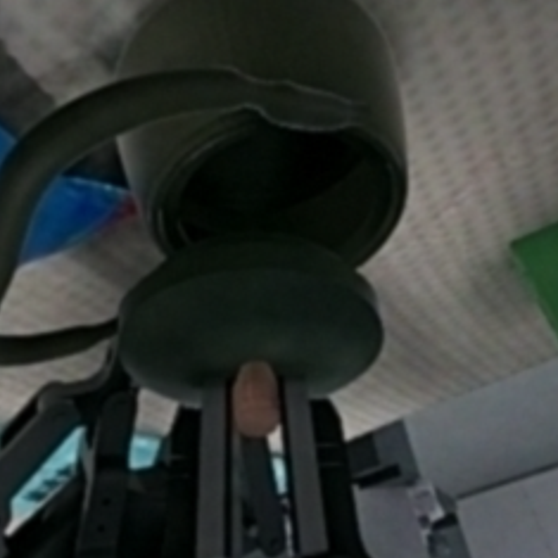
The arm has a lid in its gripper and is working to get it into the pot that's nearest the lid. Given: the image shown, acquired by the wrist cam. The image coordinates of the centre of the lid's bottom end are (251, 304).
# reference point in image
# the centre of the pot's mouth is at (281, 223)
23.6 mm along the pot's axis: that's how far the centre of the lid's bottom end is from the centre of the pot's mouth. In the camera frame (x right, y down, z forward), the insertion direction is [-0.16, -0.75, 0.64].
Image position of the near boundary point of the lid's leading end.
(235, 232)

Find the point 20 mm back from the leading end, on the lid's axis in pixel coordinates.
(254, 371)

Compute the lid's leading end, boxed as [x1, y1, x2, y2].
[144, 231, 355, 358]

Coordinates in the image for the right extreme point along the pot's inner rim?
(398, 203)

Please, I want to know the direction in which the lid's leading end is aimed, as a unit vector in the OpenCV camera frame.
[-0.08, -0.75, 0.66]

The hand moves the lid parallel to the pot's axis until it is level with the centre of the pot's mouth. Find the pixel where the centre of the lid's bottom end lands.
(242, 240)

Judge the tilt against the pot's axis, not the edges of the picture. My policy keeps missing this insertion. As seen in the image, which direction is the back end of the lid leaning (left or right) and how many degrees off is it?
Left, 5 degrees

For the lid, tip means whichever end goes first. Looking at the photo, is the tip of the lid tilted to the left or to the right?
To the right.

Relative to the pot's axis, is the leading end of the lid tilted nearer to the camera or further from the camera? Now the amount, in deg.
1° further

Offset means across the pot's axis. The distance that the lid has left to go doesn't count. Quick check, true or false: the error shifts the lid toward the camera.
False

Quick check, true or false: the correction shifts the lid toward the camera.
True

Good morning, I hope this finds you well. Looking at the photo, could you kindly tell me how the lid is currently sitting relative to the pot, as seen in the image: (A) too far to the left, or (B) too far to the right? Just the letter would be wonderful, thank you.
A

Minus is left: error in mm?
-12 mm
